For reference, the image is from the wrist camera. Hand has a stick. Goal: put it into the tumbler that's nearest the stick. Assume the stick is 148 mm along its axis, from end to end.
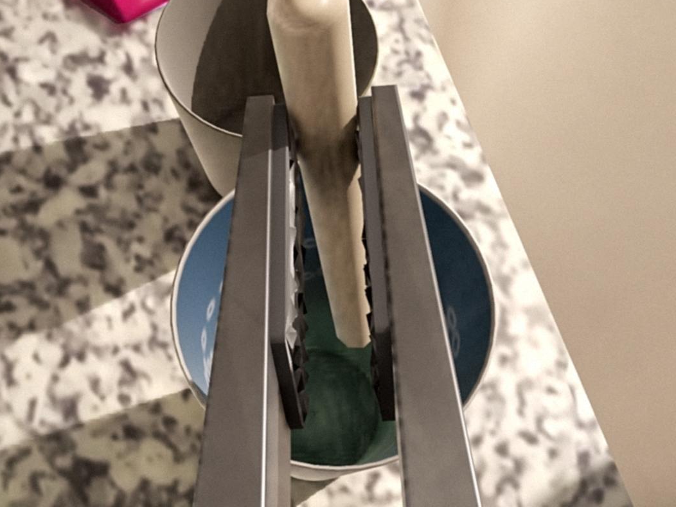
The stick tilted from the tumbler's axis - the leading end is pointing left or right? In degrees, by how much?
Right, 7 deg
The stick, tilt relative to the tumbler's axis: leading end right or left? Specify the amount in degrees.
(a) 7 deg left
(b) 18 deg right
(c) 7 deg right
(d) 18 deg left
c
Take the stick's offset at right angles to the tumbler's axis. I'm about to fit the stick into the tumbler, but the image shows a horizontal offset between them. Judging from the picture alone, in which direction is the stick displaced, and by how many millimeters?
Right, 7 mm.
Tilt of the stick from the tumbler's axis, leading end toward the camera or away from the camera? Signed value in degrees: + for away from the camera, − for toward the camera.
2
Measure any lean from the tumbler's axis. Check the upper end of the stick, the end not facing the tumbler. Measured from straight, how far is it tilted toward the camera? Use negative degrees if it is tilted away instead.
2°
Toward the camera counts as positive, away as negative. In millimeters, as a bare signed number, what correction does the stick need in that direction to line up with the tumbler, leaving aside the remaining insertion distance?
-6
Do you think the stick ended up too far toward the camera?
Yes
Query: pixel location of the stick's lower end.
(355, 329)
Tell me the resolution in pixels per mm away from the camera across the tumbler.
3.5
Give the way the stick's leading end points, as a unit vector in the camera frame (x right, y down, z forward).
[0.05, 0.41, 0.91]
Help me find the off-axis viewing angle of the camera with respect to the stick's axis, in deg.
17 deg
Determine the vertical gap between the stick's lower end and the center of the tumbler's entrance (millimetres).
2 mm
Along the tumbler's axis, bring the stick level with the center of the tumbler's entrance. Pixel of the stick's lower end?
(355, 330)
